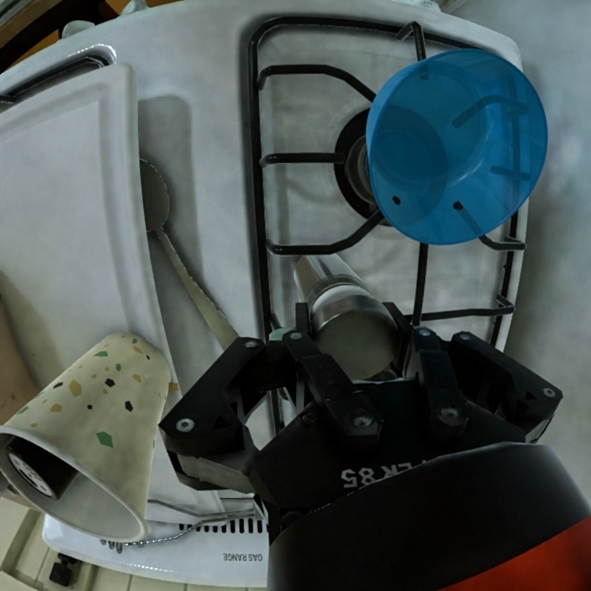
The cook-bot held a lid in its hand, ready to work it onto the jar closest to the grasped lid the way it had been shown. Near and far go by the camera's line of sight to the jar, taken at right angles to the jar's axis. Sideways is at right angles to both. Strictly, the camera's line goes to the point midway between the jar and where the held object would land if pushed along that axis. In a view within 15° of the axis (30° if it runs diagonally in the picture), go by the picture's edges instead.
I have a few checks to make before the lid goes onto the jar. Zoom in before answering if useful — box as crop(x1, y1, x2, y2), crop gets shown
crop(290, 280, 410, 400)
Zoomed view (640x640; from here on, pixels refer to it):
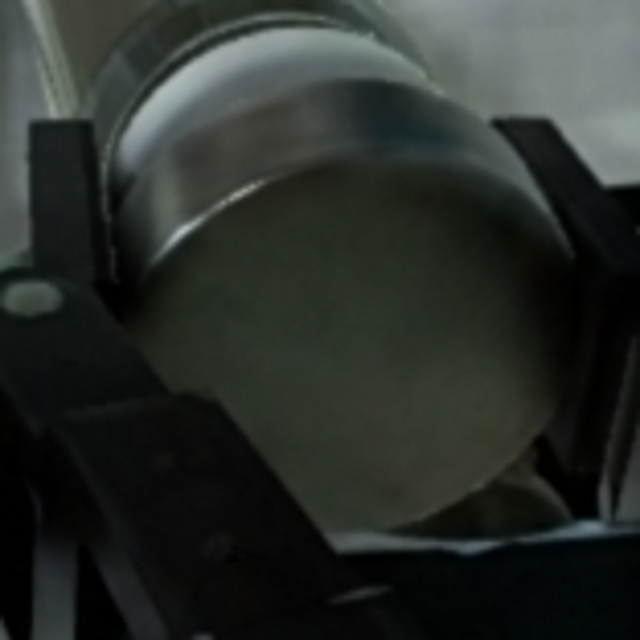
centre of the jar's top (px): [300, 229]
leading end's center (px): [324, 277]
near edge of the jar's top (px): [216, 70]
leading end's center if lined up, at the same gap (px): [325, 275]
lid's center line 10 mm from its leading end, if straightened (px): [350, 328]
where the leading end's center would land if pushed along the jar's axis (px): [299, 230]
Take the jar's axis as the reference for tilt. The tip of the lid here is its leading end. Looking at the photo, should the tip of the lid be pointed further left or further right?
It should be pointed further left.
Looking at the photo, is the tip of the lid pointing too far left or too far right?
It's pointing too far right.
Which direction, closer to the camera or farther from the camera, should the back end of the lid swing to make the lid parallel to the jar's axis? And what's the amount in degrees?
closer, 5 degrees
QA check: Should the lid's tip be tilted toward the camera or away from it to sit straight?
The tip should be tilted 5° away from the camera.
